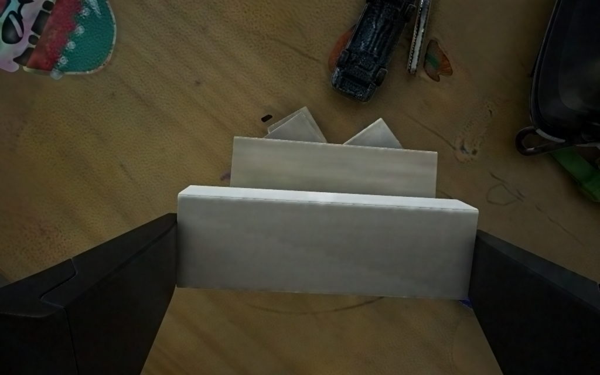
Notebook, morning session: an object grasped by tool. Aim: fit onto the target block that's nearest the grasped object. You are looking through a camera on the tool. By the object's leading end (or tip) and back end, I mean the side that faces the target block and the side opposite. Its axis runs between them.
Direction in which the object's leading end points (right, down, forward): [-0.03, -0.16, 0.99]

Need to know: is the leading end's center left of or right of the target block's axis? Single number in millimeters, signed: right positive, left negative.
-7.4

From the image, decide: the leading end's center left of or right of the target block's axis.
Left
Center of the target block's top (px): (334, 176)

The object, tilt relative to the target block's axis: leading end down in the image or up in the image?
Up

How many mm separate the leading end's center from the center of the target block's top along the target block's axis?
Hard to tell from nearly end-on: probably 19 to 35 mm. A look from the side would help.
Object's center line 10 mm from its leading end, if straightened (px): (326, 235)

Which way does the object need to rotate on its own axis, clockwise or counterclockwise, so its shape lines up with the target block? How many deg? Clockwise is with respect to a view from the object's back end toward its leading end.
Clockwise, 1.0 degrees

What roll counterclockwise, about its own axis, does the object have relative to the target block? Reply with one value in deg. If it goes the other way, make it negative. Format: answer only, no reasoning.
1.0

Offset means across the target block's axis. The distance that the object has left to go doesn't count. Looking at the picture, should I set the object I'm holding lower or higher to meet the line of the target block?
higher

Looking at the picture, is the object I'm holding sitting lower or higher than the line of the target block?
lower
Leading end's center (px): (322, 233)
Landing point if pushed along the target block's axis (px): (314, 229)
